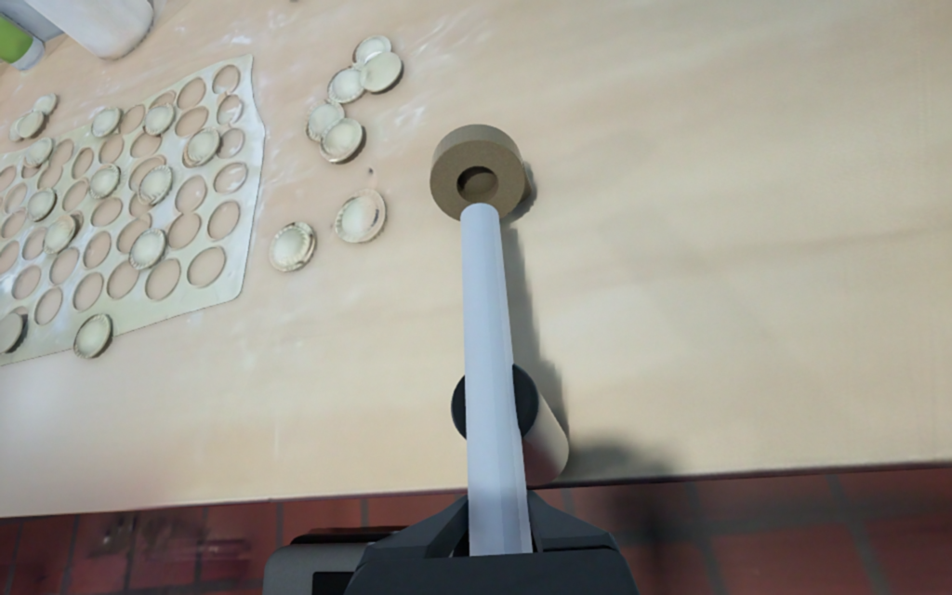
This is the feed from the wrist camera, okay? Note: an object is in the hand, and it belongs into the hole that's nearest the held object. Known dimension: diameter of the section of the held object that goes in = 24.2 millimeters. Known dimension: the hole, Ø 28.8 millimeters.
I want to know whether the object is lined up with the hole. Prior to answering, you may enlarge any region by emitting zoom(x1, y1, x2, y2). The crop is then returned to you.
zoom(340, 130, 580, 370)
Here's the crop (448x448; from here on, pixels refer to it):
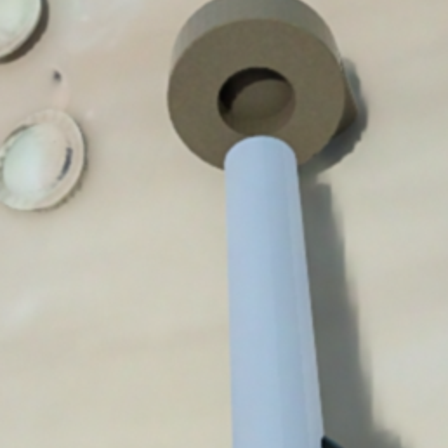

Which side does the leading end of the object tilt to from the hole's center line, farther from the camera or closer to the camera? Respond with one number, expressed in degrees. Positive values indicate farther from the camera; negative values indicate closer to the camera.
-9

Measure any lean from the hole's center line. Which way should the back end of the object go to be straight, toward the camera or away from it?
Toward the camera, by 9°.

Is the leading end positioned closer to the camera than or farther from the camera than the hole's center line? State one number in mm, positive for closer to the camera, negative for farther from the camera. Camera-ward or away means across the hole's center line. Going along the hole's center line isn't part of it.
-2.8
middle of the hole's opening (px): (256, 103)
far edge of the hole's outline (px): (258, 136)
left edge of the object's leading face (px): (224, 164)
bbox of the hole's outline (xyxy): [217, 67, 295, 136]
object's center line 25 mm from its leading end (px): (263, 217)
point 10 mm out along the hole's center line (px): (257, 117)
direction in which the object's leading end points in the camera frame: [-0.04, -0.81, 0.58]
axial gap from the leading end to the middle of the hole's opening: 33.4 mm
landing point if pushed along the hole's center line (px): (257, 109)
